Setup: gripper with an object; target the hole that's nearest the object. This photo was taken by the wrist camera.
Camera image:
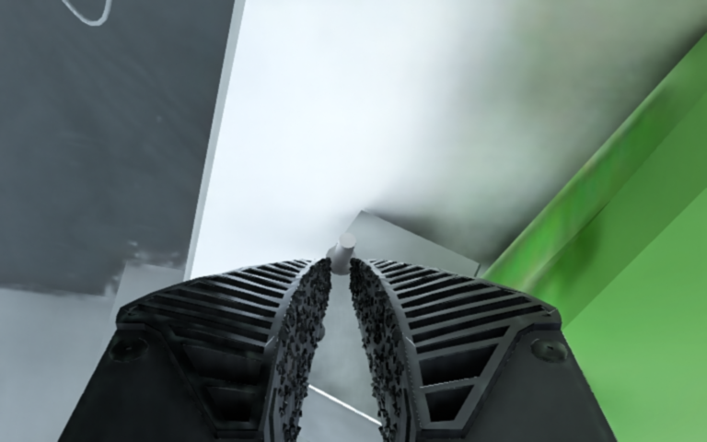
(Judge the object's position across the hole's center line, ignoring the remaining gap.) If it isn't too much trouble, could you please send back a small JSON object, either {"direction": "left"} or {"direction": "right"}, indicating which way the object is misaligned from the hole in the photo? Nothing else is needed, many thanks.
{"direction": "right"}

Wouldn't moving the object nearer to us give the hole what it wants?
Yes

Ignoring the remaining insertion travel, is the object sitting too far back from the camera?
Yes.

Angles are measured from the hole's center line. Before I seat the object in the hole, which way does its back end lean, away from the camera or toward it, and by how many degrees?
Toward the camera, by 14 degrees.

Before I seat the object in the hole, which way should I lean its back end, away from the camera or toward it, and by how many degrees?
Away from the camera, by 14 degrees.

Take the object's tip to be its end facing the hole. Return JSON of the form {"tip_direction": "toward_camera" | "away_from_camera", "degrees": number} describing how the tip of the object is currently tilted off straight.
{"tip_direction": "away_from_camera", "degrees": 14}
